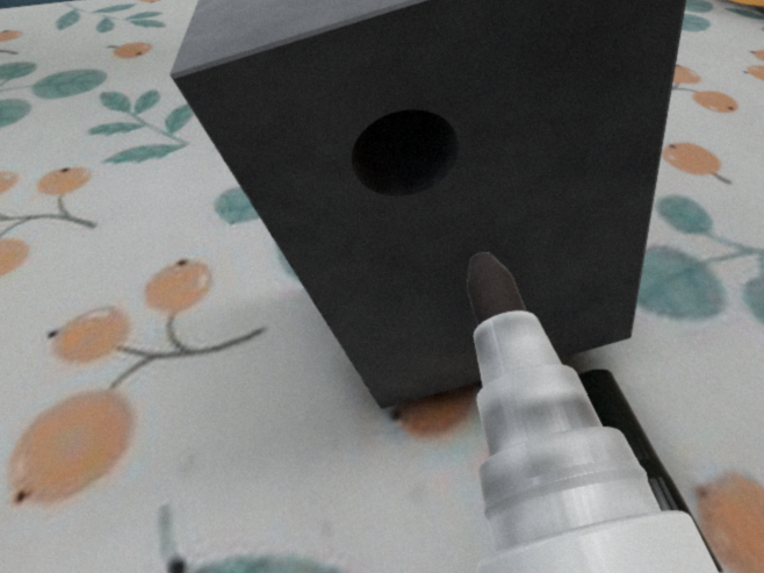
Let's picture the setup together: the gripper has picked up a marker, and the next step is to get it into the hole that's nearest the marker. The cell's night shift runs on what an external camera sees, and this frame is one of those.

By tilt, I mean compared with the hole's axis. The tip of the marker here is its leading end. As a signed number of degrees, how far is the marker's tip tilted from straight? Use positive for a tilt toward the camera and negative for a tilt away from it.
+5°
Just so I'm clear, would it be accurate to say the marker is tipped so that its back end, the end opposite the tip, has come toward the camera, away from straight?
No
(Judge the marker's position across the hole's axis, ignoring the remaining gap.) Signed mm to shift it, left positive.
5.0 mm
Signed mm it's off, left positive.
-5.0 mm
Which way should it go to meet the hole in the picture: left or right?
Left
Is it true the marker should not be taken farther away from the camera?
No
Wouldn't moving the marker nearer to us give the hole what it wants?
No
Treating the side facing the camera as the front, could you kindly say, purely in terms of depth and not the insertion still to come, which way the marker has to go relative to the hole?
Toward the back
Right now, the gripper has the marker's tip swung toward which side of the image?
Right
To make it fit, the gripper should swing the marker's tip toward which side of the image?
Left
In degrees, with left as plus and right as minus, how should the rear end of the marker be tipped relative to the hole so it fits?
-2°
